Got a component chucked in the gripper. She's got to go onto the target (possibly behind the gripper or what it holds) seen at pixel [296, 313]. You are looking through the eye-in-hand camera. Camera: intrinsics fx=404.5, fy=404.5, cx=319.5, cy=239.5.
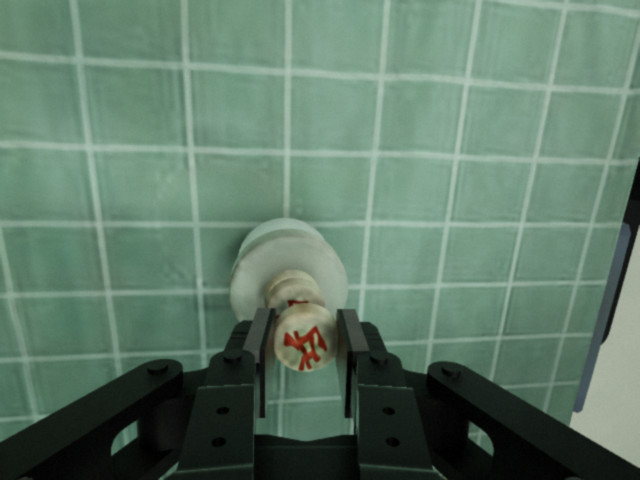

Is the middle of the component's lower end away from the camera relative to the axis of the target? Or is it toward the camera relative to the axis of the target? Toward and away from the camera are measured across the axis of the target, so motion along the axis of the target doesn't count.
away
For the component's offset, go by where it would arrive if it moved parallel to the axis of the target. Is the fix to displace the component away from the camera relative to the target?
No
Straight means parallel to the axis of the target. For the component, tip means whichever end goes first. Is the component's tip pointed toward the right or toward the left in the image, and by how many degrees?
Toward the right, 7°
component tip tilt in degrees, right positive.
7
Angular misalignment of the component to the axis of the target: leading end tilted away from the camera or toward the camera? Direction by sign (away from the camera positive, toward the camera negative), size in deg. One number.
1
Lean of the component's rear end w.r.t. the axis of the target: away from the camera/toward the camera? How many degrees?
1° toward
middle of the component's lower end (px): (306, 330)
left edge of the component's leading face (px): (274, 335)
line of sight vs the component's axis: 30°
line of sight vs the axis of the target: 28°
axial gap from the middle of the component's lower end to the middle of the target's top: 11 mm
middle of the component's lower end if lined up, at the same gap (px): (299, 327)
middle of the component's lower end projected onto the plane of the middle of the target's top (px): (302, 316)
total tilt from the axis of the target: 7°
